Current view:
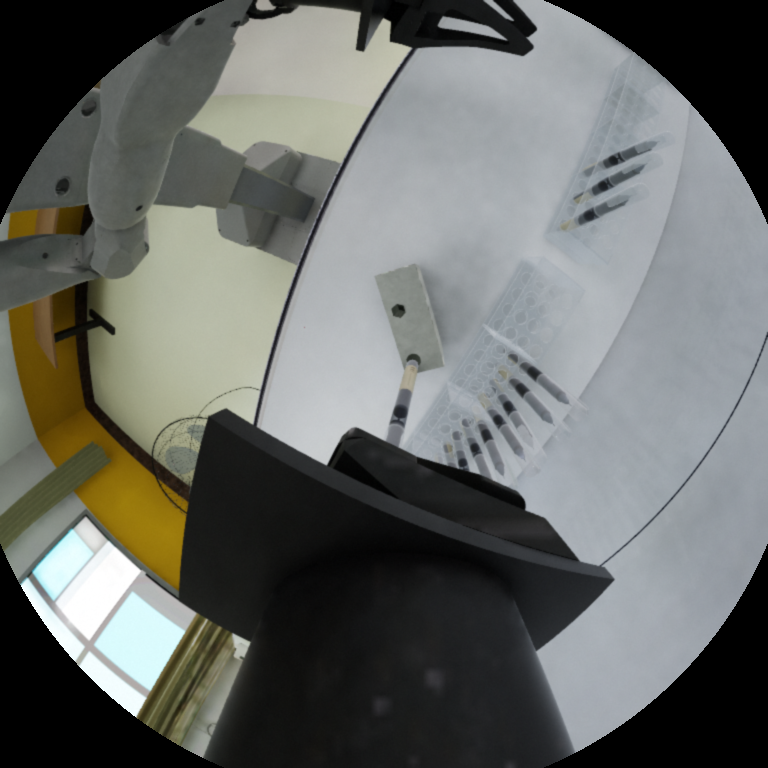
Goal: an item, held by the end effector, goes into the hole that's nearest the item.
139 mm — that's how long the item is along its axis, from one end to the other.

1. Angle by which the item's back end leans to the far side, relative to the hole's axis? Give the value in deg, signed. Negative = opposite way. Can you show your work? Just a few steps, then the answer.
If it were straight, the item would be seen about 19° from end-on
It's seen about 30° from end-on
Its back end leans 30 - 19 = 11° to the far side, so its leading end points to the near side
Final answer: 11
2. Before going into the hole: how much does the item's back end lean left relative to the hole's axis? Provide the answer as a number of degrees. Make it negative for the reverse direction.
1
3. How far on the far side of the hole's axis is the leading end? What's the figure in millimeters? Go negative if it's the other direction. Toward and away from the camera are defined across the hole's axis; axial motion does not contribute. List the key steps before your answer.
Leading end at (412, 364), hole at (413, 360)
Gap along the axis ≈ 2.1 mm
Pushed straight in, it lands at (412, 363)
Its miss has a component of 2.7 px to the far side
Scale that way ≈ 1.16 px/mm
Offset = 2.7 / 1.16 = 2.3 mm
Final answer: 2.3
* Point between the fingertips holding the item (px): (389, 461)
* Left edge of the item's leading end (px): (407, 362)
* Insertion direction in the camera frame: [0.16, -0.38, 0.91]
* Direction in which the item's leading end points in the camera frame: [0.20, -0.54, 0.82]
